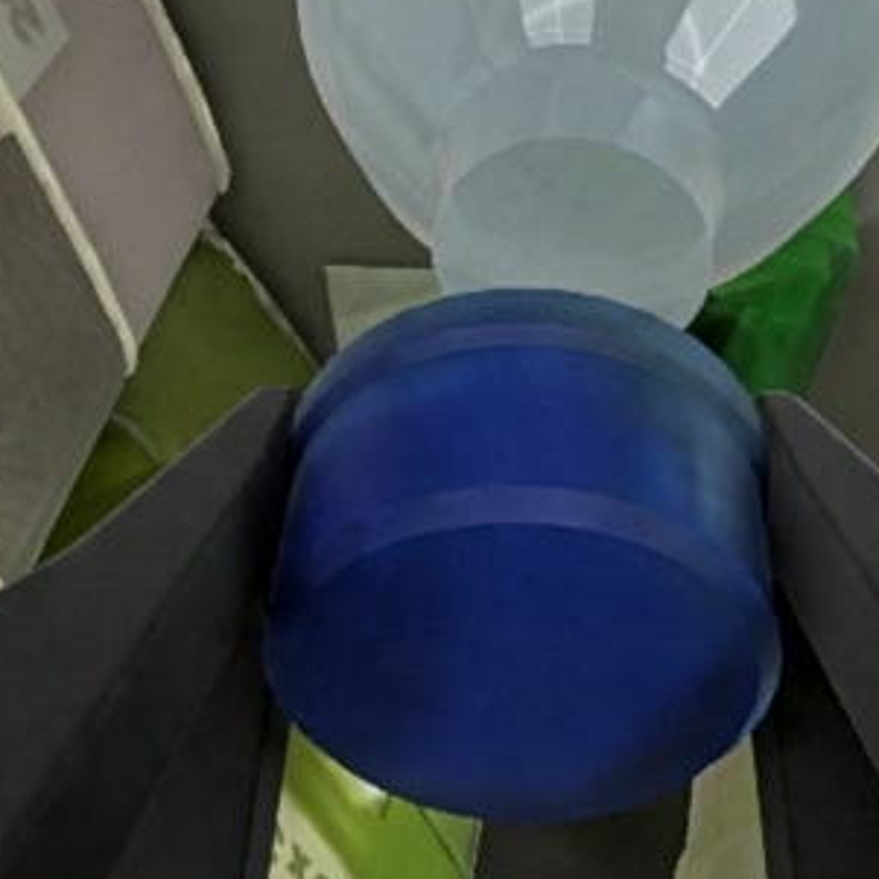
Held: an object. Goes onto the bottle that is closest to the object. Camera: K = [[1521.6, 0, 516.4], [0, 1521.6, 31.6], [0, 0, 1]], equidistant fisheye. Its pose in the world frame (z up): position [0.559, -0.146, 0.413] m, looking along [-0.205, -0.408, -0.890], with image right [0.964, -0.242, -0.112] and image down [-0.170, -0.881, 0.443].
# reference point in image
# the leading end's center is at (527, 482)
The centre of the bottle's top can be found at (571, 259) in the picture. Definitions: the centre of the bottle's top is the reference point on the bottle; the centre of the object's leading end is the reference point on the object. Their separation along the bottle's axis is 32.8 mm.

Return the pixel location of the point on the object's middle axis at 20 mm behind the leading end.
(520, 690)
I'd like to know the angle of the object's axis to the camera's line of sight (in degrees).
43°
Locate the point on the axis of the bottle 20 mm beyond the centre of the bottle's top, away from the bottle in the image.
(551, 399)
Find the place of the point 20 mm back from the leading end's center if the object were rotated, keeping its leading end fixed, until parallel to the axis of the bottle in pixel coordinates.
(493, 691)
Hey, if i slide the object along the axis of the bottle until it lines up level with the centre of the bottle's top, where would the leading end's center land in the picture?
(565, 235)
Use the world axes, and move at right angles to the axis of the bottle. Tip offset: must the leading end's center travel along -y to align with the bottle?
yes
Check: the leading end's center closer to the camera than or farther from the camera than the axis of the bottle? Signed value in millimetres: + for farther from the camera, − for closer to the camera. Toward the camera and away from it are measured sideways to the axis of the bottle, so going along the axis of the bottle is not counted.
-3
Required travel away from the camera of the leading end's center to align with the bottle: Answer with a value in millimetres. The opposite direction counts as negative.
3
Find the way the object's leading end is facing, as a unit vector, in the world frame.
[-0.09, 0.01, -1.00]
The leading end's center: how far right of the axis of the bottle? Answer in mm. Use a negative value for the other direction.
-1
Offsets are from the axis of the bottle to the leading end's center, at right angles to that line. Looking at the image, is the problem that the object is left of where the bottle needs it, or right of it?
It's left of it.
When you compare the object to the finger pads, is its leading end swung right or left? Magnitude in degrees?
right, 1°
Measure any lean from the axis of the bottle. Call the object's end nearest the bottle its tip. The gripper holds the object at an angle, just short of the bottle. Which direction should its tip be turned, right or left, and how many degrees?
Right, 5 degrees
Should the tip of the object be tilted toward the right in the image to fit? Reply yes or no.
yes
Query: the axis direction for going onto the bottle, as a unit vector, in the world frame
[0.00, 0.00, -1.00]
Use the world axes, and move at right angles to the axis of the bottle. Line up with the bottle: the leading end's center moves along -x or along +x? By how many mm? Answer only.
0 mm
